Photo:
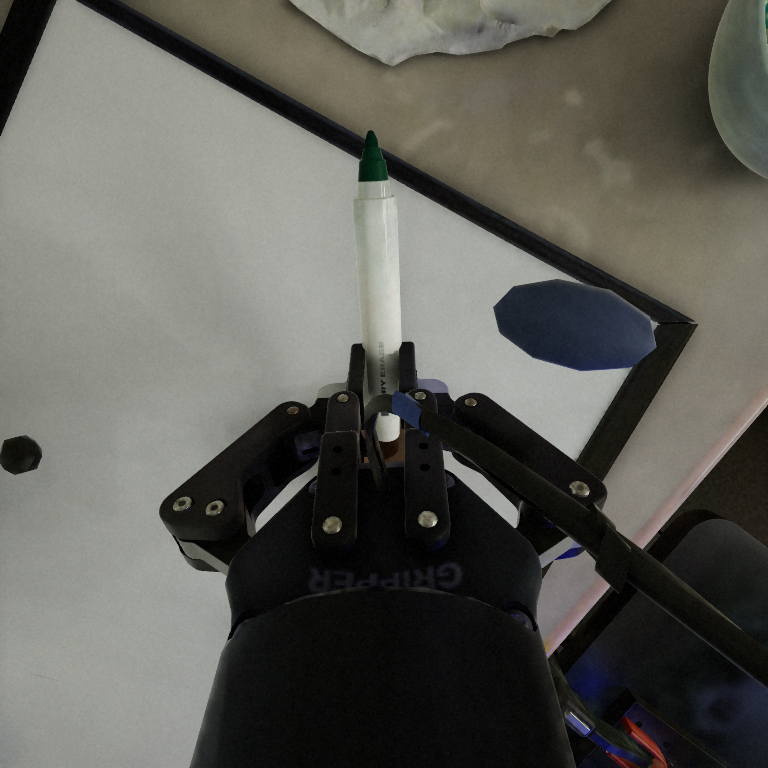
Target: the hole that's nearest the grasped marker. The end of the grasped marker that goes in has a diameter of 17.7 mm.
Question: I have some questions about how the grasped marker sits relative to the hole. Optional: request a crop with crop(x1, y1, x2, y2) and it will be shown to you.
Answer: crop(280, 310, 460, 490)
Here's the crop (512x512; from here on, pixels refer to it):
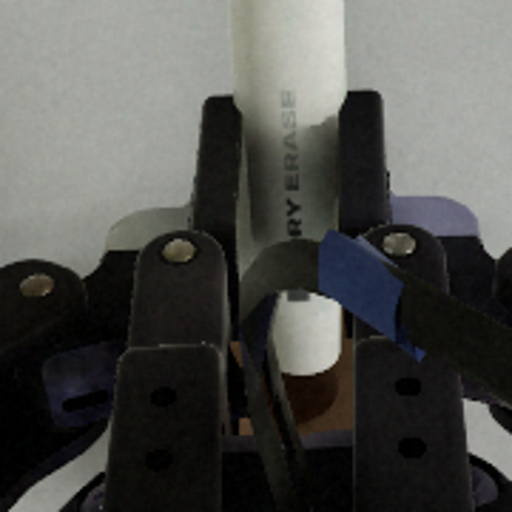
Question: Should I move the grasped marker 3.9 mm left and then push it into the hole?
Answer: Not yet. Swing the grasped marker's rear end 6° closer to the camera, pivoting on its leading end. Then make that move, and push it straight in.
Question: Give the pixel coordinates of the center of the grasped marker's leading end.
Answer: (303, 356)
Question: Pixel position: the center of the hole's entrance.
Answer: (283, 387)
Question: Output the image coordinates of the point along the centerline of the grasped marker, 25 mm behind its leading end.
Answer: (297, 234)
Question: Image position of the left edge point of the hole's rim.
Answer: (228, 390)
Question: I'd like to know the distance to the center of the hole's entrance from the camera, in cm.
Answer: 22.6 cm
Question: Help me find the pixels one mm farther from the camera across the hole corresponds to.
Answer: 3.7
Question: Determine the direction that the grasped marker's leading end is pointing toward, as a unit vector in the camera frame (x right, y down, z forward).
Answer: [0.05, 0.88, 0.47]
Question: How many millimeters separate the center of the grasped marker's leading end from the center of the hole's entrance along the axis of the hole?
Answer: 7.0 mm
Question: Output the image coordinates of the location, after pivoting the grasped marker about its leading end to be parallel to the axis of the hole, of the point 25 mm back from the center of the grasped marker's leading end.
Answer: (297, 243)
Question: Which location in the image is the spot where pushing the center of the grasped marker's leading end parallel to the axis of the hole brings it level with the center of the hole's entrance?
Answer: (304, 385)
